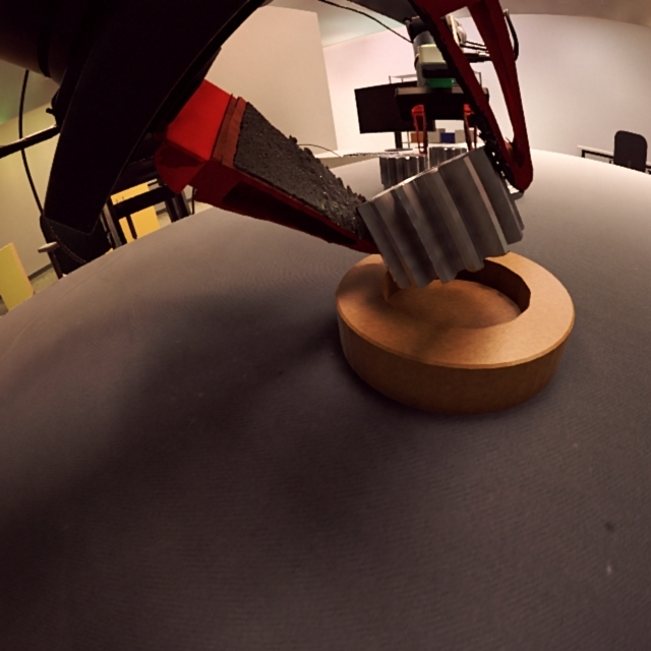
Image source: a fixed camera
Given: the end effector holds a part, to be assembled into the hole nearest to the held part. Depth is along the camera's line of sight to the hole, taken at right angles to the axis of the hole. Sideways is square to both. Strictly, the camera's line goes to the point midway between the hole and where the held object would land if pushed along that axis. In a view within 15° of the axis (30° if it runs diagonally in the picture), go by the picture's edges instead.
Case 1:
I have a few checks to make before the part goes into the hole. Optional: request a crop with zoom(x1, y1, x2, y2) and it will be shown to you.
zoom(320, 90, 600, 370)
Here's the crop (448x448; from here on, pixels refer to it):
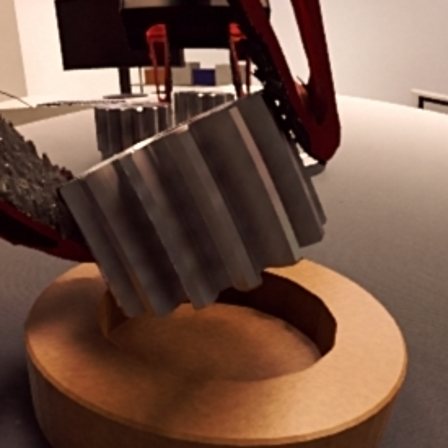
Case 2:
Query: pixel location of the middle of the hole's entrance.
(217,309)
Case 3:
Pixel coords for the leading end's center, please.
(221,260)
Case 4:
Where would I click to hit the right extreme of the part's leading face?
(326,220)
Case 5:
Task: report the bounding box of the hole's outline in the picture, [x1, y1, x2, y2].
[96, 262, 336, 381]
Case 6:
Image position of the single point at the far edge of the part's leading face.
(225,230)
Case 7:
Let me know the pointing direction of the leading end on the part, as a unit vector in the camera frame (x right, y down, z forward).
[0.50, 0.82, 0.28]
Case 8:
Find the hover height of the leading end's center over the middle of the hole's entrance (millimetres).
10.6 mm
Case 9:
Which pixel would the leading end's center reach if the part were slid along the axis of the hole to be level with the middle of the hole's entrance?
(218,311)
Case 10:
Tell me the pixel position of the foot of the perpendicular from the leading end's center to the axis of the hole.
(220,259)
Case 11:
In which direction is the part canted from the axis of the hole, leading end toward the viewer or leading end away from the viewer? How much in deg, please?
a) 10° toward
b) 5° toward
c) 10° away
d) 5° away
b
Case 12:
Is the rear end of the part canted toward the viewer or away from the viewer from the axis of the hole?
away
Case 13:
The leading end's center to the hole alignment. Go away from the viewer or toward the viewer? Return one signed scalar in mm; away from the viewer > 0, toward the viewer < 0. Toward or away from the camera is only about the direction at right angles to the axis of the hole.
0.8
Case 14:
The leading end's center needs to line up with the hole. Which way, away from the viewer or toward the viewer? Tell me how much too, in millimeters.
away, 0.8 mm
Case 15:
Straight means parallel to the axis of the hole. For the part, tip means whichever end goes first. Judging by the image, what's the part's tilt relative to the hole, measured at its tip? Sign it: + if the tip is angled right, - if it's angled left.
26°
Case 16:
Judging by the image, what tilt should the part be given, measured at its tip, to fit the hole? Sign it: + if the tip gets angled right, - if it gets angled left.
-26°
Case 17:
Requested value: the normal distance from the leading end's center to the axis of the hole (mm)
0.8 mm
